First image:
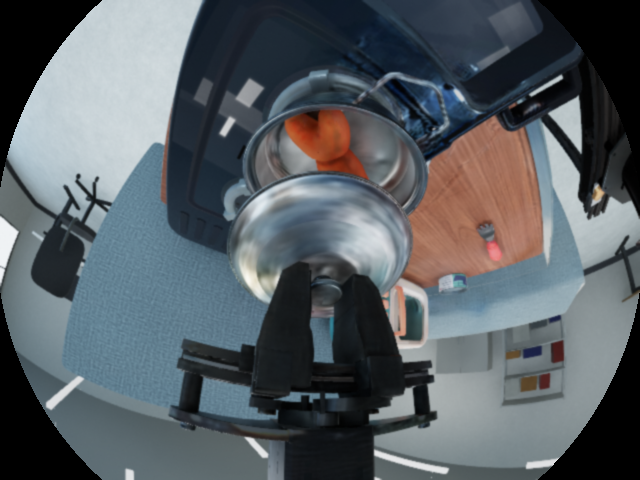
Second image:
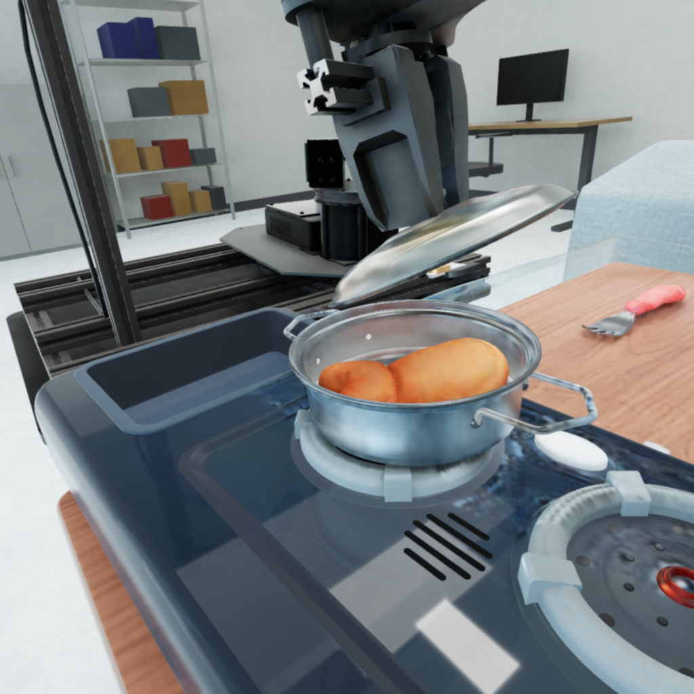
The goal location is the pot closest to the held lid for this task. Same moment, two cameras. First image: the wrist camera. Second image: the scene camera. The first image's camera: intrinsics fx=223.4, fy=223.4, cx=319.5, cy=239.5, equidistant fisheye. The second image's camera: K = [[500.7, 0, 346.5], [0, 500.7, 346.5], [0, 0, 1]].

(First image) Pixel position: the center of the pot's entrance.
(333, 187)

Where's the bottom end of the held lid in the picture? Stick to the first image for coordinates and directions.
(321, 260)

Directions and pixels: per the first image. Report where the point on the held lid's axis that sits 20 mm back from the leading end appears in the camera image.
(323, 290)

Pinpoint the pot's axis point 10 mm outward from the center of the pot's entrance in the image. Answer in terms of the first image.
(331, 202)

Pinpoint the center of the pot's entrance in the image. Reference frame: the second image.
(410, 342)

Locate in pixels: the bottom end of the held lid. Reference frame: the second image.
(446, 256)

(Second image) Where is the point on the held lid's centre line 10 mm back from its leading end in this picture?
(435, 231)

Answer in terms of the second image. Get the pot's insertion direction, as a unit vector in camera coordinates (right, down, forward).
[0.06, 0.91, 0.42]

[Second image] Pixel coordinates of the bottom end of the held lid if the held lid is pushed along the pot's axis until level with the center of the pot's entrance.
(444, 345)

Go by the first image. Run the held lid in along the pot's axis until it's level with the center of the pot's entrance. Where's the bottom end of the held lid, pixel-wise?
(328, 203)

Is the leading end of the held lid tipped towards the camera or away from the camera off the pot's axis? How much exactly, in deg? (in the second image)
towards, 12°

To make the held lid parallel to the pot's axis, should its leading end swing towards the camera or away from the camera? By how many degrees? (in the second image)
away, 12°

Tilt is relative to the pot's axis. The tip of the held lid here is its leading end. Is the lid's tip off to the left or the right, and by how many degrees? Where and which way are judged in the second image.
The right, 24°

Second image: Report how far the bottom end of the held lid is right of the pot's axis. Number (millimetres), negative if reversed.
13.4

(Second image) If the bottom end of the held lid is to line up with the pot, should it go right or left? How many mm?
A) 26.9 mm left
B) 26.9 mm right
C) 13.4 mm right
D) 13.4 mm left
D

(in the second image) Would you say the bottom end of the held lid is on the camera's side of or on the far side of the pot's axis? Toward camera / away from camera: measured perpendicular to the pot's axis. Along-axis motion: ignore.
camera's side

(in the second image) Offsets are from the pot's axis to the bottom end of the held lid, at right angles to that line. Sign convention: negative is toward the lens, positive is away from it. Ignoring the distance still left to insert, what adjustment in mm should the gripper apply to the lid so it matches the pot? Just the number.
3.3

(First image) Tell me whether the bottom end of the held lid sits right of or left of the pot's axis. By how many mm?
left, 1.4 mm

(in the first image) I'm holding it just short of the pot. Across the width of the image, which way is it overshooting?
To the left.
